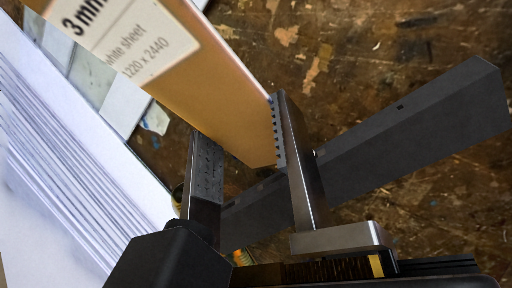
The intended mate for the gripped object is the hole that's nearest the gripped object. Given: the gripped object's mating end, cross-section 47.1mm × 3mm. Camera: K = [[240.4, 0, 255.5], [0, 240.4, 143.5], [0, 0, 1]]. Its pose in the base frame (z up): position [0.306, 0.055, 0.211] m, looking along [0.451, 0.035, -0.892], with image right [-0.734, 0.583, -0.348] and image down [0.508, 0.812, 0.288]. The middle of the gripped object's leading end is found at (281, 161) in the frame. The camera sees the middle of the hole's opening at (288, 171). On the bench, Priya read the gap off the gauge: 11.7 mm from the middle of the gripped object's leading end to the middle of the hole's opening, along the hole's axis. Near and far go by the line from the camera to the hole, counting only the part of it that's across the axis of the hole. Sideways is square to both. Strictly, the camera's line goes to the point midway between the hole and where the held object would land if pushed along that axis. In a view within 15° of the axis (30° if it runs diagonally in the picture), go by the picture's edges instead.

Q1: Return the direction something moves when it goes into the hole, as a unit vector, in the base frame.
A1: [0.00, 0.83, -0.55]
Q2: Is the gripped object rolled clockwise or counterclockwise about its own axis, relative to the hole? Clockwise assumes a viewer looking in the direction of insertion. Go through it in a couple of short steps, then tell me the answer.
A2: Across its leading end, its midline runs from (252, 167) to (315, 154)
Matched to the hole, that would run from (253, 174) to (313, 146)
So it's rolled about 14° clockwise
Answer: clockwise
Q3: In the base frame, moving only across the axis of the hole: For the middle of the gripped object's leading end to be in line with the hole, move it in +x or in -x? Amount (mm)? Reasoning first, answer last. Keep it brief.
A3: Move down in the image ≈ 2.9 mm, along [0.85, 0.29, 0.44]
Move away from the camera ≈ 1.8 mm, along [0.53, -0.47, -0.71]
x: 2.9 × 0.85 + 1.8 × 0.53 = 3.4 mm
Answer: +x, 3.4 mm
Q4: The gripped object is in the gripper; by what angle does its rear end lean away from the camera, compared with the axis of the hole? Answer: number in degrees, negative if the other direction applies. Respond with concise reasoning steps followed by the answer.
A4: If it were straight, the gripped object would be seen about 51° from end-on
It's seen about 39° from end-on
Its rear end leans 51 - 39 = 12° towards the camera, so its leading end points away from the camera
Answer: -12
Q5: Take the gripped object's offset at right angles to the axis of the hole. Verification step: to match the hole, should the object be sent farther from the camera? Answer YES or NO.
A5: YES
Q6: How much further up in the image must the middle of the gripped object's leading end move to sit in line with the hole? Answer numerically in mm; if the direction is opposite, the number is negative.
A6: -2.9
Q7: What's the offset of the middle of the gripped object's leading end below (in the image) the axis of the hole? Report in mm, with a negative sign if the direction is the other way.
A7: -2.9
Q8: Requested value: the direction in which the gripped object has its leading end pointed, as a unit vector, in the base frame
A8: [0.16, 0.73, -0.67]
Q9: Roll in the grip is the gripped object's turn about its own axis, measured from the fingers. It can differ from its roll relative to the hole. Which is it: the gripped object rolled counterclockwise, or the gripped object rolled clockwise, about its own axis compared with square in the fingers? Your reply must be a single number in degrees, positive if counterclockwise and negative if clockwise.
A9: -6
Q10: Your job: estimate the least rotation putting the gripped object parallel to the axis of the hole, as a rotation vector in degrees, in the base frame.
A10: [9, 5, 8]
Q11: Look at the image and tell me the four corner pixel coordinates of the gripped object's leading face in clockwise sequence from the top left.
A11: (253, 165), (315, 152), (315, 156), (252, 169)
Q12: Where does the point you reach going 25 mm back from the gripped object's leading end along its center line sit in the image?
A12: (262, 143)
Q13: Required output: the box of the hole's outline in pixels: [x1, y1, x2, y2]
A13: [262, 152, 318, 188]
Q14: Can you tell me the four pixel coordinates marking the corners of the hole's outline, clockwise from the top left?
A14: (262, 184), (316, 152), (318, 157), (262, 188)
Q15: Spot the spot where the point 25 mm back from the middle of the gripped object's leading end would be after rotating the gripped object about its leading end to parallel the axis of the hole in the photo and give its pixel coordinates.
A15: (256, 141)
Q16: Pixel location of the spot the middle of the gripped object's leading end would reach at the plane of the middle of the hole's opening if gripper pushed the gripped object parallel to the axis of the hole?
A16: (292, 169)
